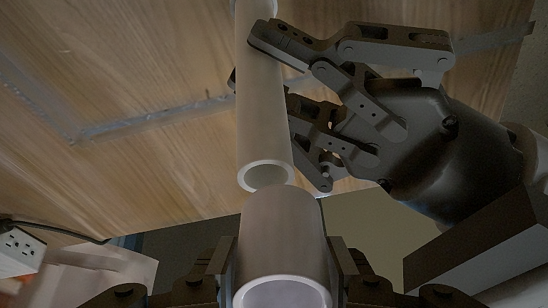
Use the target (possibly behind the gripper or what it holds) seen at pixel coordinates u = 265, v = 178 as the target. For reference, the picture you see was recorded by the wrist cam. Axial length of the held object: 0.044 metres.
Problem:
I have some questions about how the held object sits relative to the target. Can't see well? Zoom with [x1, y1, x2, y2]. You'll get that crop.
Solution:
[200, 78, 430, 308]
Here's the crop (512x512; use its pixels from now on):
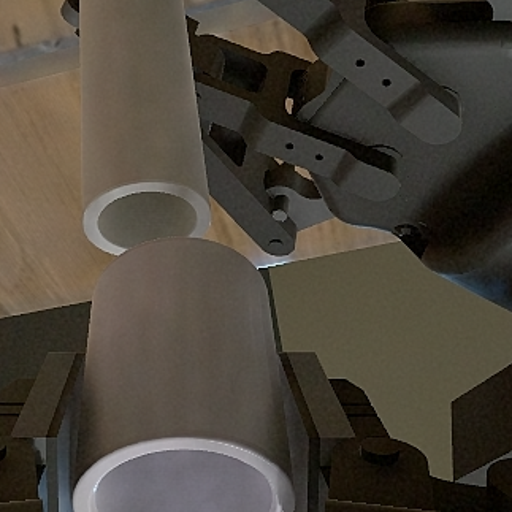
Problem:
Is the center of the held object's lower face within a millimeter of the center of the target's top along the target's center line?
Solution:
no
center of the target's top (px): (147,223)
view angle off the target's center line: 55°
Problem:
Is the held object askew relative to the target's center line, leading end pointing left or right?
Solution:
right
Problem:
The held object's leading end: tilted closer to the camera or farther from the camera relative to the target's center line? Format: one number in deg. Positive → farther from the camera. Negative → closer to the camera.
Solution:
15
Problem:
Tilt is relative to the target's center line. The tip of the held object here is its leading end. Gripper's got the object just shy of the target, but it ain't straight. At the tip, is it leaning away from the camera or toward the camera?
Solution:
Away
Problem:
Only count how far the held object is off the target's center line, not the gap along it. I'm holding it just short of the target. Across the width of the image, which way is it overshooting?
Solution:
To the right.
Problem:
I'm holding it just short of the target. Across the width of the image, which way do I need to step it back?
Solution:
To the left.
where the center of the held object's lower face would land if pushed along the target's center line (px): (172,221)
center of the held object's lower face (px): (180,302)
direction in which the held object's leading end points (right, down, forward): [0.00, -0.58, 0.81]
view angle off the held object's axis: 45°
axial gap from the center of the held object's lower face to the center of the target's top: 19.1 mm
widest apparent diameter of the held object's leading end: 175 px
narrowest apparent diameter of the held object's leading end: 126 px
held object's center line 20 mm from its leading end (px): (181,383)
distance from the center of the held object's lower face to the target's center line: 5.4 mm
